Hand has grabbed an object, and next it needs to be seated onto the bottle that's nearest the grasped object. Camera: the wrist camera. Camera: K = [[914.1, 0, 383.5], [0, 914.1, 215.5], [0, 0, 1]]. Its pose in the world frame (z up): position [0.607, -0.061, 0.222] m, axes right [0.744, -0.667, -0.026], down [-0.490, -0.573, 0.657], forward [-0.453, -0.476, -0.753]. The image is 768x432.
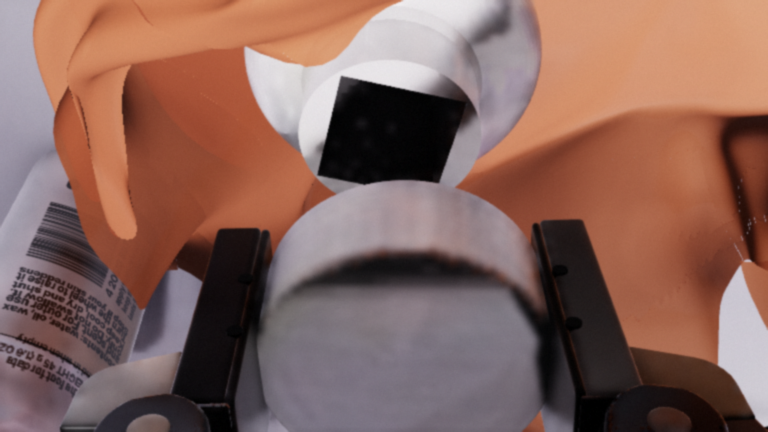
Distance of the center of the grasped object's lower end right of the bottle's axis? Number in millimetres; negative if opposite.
+2.8
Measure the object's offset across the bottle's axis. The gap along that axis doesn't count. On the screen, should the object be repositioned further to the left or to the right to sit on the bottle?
It should be repositioned further to the left.
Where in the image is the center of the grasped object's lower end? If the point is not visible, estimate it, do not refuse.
(404, 297)
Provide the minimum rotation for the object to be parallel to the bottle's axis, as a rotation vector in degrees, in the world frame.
[5, -5, 0]
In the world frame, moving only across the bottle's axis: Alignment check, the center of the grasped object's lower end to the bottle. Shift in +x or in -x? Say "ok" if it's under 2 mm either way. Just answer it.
ok
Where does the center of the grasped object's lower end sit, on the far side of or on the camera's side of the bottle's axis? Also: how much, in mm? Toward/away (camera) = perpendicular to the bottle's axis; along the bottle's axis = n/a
far side, 3.0 mm
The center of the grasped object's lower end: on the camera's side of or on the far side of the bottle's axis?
far side
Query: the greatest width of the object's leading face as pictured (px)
275 px
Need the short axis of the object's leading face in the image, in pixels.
214 px
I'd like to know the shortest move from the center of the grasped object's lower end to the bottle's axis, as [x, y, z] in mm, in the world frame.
[-0.1, 4.1, 0.0]
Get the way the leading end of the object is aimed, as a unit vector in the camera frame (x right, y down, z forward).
[0.02, -0.56, 0.83]
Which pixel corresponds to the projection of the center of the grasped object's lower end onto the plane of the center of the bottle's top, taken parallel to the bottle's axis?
(406, 153)
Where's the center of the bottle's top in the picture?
(389, 138)
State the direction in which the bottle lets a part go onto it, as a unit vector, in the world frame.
[0.00, 0.00, -1.00]
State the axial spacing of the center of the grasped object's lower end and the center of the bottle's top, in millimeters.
33.8 mm
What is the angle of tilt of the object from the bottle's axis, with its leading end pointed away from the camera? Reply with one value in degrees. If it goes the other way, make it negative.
+7
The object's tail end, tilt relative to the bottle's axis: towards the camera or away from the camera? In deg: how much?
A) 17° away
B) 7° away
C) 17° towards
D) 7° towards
D
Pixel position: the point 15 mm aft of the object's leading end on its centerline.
(404, 370)
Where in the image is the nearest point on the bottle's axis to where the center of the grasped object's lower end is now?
(384, 281)
